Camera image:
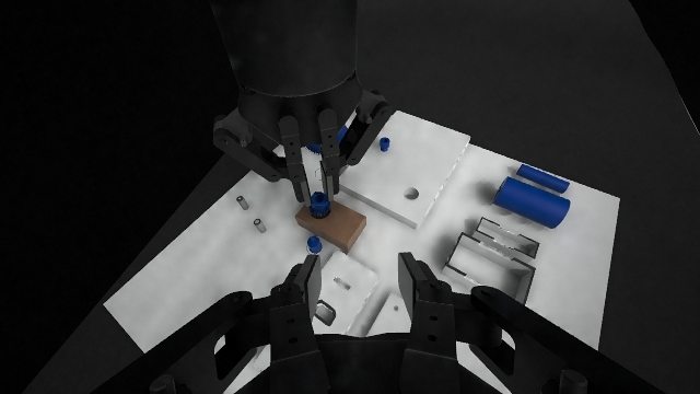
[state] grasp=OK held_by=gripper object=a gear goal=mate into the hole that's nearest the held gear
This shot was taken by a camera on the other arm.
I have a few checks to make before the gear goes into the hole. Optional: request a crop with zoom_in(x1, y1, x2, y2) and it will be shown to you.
zoom_in(270, 160, 380, 270)
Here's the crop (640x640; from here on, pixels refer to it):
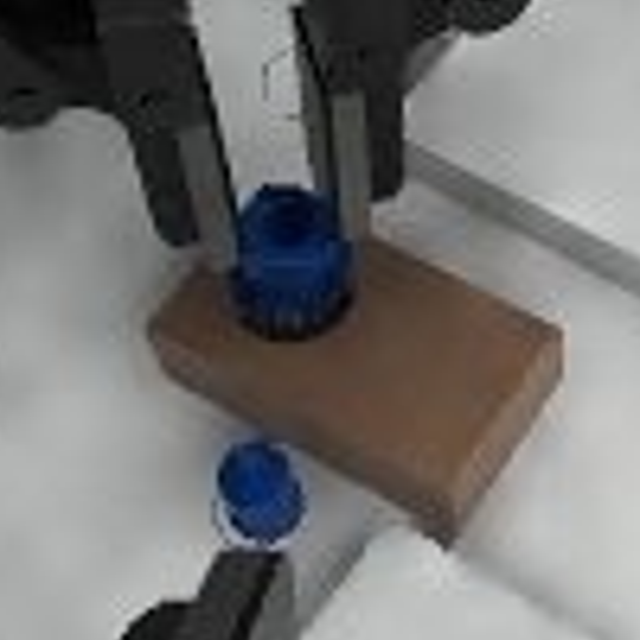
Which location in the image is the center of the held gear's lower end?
(289, 273)
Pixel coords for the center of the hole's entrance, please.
(292, 288)
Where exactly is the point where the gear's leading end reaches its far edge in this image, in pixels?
(274, 219)
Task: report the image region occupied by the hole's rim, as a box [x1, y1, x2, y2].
[228, 236, 356, 343]
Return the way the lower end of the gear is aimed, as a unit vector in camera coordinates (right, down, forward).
[-0.08, 0.44, 0.90]
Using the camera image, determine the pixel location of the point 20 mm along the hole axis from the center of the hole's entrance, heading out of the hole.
(274, 226)
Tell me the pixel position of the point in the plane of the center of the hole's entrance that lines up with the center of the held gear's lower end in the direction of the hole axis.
(294, 290)
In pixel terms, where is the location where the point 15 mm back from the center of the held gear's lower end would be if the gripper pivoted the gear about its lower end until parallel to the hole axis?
(275, 226)
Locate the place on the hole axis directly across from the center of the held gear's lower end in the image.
(287, 271)
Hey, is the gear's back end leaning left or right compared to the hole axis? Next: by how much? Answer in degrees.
5 degrees right
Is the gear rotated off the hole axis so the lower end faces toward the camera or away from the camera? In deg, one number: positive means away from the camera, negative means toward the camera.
+11
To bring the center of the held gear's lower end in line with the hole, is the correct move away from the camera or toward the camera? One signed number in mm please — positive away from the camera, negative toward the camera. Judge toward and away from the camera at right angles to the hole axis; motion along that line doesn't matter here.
+1
